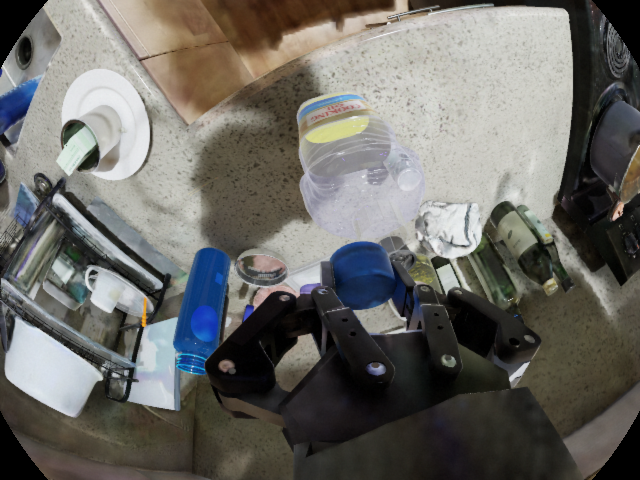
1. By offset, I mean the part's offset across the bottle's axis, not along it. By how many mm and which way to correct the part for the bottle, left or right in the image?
21 mm right
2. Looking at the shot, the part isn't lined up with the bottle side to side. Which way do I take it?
Right
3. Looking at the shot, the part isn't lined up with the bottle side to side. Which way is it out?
Left
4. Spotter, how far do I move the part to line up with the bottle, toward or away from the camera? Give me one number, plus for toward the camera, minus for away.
+6 mm
